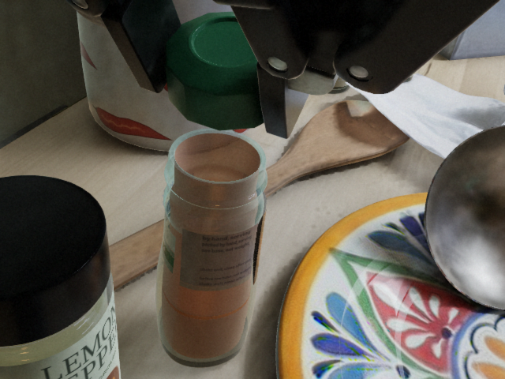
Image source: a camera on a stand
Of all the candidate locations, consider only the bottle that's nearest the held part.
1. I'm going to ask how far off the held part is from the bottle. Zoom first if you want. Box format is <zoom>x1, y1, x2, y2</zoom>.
<zoom>140, 30, 360, 250</zoom>
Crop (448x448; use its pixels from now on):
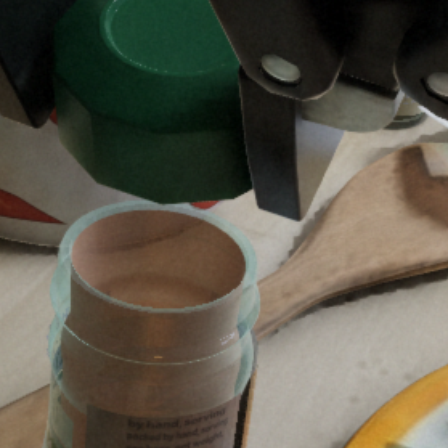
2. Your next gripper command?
Tilt the held part's back end 5° right and 15° farther from the camera, pivoting on its lower end. Move the held part 2.1 mm left and 1.9 mm closer to the camera. Then push it straight on.
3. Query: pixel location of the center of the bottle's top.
(159, 252)
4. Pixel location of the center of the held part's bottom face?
(185, 111)
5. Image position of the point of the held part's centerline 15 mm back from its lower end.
(183, 35)
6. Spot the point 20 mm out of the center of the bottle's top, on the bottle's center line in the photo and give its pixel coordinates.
(168, 152)
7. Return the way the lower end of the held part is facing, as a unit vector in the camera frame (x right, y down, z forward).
[-0.01, 0.59, 0.80]
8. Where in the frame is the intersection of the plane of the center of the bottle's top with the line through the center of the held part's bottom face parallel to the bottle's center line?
(171, 247)
